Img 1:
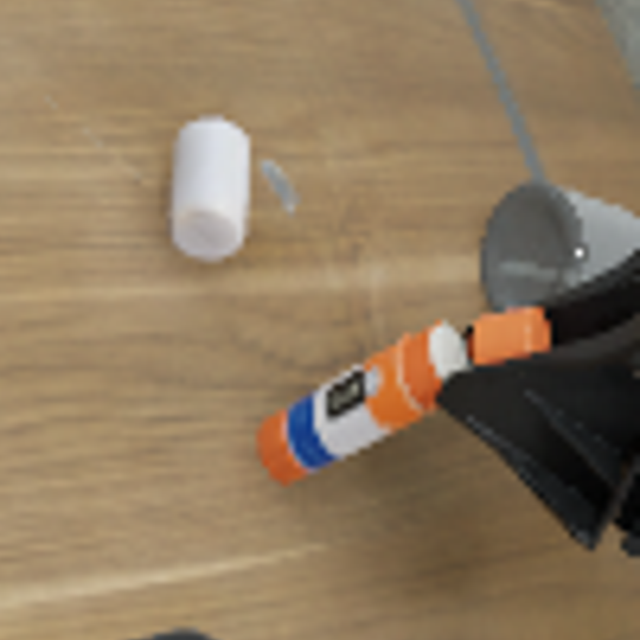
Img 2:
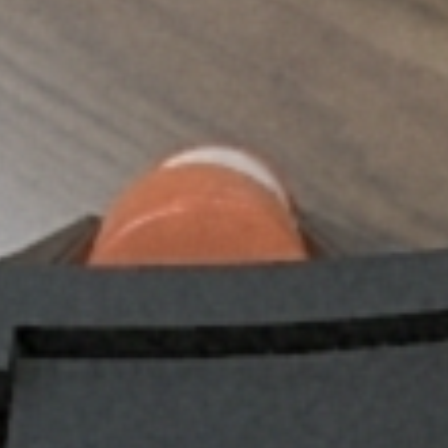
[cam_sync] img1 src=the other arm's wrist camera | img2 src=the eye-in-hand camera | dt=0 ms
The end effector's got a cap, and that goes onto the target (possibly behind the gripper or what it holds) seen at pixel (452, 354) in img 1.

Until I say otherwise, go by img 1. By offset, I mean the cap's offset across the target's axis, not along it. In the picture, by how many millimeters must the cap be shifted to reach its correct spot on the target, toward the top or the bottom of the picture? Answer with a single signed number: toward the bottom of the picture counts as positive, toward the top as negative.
-6.8 mm
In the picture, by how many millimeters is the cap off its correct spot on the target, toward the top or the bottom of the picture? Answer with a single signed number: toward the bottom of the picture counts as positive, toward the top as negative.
+6.8 mm
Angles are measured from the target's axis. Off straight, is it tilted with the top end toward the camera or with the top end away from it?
Top away
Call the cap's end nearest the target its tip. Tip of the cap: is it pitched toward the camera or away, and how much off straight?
Toward, 9°
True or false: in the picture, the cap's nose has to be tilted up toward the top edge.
False
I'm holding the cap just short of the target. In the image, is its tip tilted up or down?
Up
